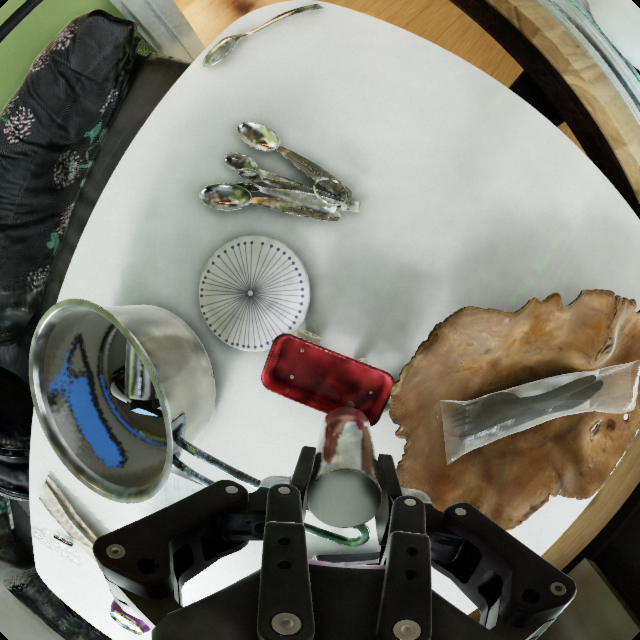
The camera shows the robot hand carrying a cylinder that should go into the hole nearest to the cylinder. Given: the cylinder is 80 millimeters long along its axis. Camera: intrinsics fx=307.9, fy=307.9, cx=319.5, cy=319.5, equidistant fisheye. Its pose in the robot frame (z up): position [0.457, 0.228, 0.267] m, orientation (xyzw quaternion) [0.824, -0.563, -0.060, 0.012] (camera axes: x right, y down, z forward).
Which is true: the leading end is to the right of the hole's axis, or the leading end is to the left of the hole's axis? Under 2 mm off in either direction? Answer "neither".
Right
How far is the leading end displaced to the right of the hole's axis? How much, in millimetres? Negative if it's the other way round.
16.5
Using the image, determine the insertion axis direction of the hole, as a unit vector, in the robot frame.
[0.00, 0.00, -1.00]
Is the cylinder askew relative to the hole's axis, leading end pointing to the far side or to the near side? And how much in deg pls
3° to the far side
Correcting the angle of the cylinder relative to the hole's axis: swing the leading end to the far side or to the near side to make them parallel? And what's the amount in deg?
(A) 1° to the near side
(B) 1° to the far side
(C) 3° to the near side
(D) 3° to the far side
C
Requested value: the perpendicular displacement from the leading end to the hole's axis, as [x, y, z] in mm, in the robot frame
[14.1, 21.3, 0.0]
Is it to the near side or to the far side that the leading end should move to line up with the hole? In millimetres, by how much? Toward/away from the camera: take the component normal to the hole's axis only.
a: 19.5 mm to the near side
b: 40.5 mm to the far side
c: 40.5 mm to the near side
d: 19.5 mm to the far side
a
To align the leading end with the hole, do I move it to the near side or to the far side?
Near side
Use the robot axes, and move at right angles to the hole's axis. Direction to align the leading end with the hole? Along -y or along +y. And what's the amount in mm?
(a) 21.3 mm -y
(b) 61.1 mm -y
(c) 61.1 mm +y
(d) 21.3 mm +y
d
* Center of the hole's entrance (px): (326, 382)
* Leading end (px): (345, 429)
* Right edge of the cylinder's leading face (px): (370, 431)
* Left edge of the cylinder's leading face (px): (321, 426)
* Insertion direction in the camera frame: [0.09, -0.09, 0.99]
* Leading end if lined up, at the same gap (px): (323, 399)
